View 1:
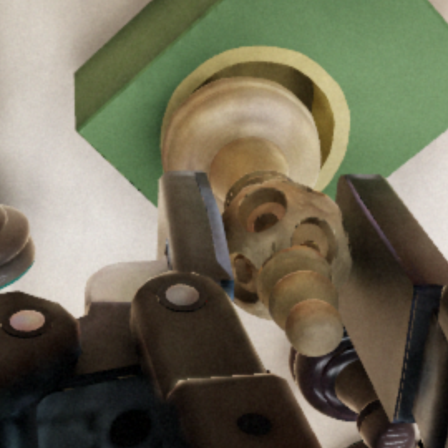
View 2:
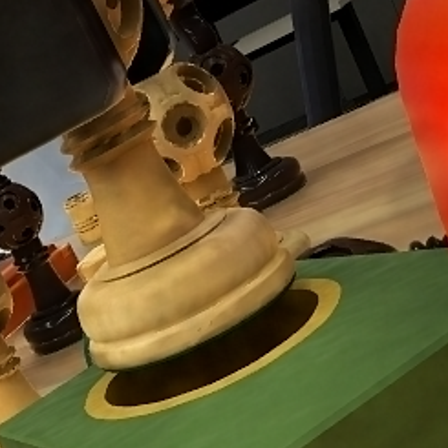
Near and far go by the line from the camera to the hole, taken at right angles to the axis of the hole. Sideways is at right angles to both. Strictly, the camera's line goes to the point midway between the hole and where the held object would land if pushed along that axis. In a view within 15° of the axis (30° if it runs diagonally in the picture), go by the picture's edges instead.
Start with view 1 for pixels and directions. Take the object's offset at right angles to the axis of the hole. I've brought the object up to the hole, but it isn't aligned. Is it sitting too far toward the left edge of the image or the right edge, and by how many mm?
The left edge, 3.8 mm
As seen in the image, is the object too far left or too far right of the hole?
Too far left
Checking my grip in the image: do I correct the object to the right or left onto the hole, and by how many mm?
Right, 3.8 mm
